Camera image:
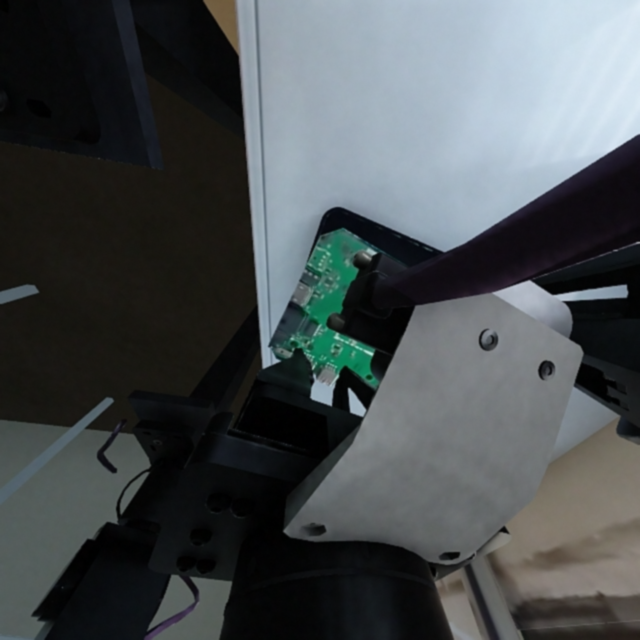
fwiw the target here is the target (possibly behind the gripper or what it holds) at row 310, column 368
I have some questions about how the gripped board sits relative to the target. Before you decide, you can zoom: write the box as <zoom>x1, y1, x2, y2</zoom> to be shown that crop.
<zoom>220, 100, 550, 430</zoom>
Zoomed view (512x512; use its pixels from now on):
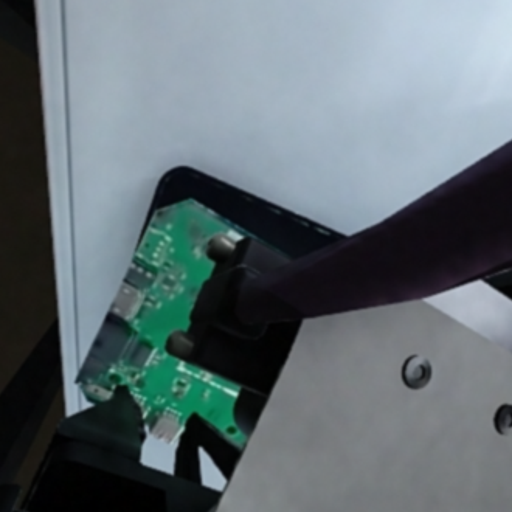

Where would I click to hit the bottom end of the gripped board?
[211, 350]

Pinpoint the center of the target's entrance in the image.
[230, 325]

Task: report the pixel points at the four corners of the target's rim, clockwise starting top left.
[168, 161], [403, 264], [268, 429], [96, 373]

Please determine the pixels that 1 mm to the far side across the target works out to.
1.8

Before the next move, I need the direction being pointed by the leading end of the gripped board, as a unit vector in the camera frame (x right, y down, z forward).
[-0.03, -0.39, 0.92]

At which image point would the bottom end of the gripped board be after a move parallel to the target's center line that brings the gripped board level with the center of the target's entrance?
[209, 338]

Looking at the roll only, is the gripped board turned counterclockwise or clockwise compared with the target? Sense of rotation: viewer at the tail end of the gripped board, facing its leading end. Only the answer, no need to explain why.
Clockwise

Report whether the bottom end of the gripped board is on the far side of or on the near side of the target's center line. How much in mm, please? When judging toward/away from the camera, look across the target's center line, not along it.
4 mm to the far side

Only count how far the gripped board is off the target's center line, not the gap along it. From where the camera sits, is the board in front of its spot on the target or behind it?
behind

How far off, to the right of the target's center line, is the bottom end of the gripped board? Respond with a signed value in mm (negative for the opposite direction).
-11

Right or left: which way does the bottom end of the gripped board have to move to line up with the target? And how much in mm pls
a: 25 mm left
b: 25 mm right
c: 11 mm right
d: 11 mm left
c

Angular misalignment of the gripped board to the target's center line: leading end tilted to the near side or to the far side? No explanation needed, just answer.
Far side

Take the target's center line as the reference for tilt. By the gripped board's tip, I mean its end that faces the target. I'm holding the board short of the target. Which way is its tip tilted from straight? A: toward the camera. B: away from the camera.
B

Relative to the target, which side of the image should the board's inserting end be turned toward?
Right

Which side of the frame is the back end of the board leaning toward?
Right
